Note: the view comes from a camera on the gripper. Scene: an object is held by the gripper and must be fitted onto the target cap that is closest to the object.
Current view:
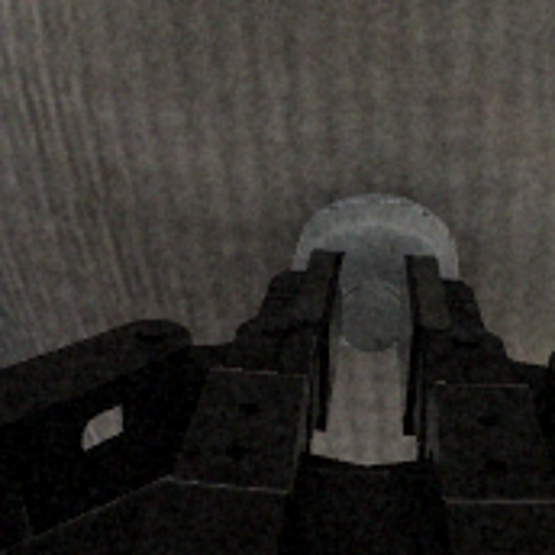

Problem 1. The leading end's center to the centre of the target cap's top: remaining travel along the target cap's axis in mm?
4 mm
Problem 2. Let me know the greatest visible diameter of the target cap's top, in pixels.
165 px
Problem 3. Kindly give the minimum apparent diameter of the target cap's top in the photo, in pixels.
126 px
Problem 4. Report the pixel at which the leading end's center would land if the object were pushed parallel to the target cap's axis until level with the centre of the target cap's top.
(373, 292)
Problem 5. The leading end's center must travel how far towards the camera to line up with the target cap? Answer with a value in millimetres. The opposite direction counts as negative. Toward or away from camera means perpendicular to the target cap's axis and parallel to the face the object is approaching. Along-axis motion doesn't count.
0
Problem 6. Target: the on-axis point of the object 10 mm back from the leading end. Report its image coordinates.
(370, 329)
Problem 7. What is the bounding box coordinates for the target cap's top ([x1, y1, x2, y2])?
[292, 226, 456, 352]
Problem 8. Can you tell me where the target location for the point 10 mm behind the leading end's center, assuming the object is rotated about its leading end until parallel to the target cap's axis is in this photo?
(369, 334)
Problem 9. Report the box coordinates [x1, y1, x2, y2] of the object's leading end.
[340, 278, 404, 331]
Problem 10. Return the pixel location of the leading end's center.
(372, 305)
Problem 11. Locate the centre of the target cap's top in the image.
(373, 293)
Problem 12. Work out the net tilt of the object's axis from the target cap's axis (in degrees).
9 degrees
